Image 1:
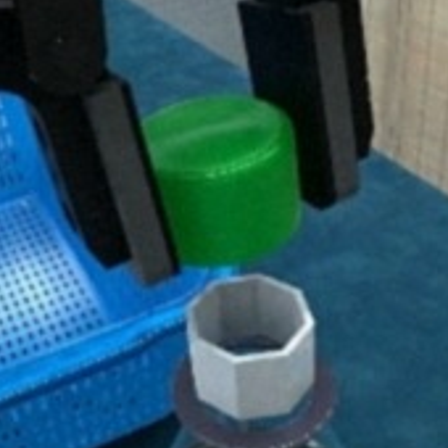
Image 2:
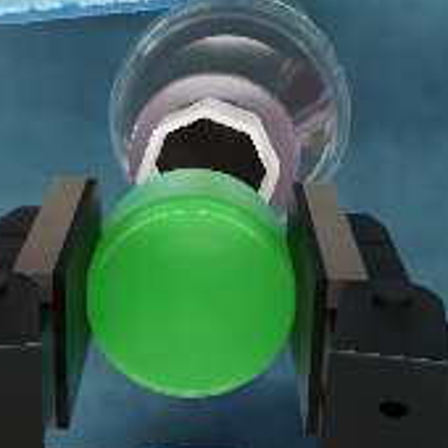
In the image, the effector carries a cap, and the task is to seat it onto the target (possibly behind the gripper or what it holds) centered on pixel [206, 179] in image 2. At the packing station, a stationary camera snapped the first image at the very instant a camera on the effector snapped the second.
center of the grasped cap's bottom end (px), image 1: [220, 216]
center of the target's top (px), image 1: [247, 314]
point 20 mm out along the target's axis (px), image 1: [242, 233]
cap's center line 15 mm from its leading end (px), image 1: [209, 150]
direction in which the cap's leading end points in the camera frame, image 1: [0.20, 0.82, 0.53]
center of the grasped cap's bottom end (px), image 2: [193, 261]
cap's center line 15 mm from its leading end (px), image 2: [191, 292]
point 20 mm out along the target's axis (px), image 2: [197, 204]
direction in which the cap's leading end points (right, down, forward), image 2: [0.01, -0.18, 0.98]
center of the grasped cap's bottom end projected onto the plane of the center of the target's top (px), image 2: [201, 233]
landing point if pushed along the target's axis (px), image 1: [225, 285]
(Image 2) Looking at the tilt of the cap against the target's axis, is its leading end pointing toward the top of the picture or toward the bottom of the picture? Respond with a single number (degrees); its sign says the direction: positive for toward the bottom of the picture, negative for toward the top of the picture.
-1
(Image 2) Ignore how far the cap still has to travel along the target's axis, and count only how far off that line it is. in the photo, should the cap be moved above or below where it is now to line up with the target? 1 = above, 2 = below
1
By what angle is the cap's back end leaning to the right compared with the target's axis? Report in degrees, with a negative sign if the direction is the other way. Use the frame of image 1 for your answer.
-4
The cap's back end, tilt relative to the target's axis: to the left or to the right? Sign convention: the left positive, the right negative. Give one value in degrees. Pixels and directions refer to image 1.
+4
